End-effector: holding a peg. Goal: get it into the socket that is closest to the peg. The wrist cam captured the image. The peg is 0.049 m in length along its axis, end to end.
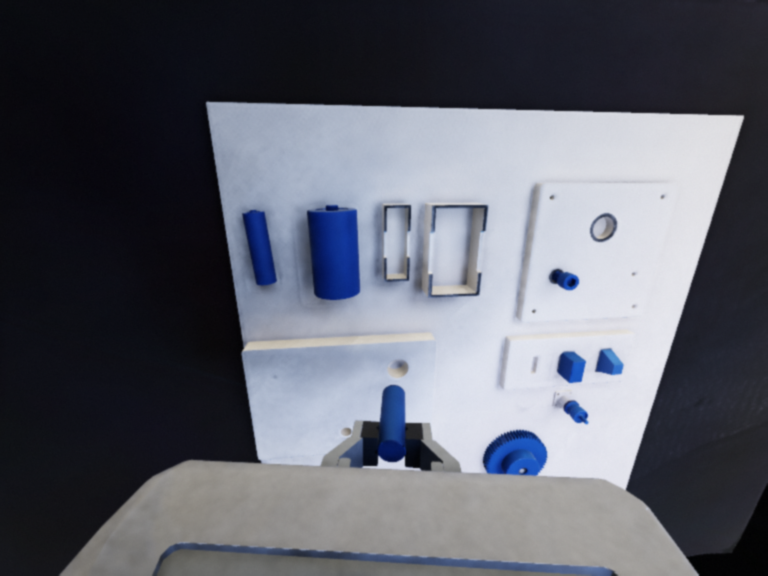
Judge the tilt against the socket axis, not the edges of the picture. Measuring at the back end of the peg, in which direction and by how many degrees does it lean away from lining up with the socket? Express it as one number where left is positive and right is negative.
+10°

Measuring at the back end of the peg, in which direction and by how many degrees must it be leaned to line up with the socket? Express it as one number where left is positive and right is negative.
-10°

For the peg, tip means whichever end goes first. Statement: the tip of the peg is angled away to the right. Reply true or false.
true

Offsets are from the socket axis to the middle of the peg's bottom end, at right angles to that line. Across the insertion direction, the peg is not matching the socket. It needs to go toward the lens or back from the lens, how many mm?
Back from the lens, 8 mm.

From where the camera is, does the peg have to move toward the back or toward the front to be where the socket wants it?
back

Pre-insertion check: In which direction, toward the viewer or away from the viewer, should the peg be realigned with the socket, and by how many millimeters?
Away from the viewer, 8 mm

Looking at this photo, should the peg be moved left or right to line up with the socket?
It should be moved right.

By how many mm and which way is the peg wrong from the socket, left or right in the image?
8 mm left

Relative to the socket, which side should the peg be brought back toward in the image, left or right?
Right
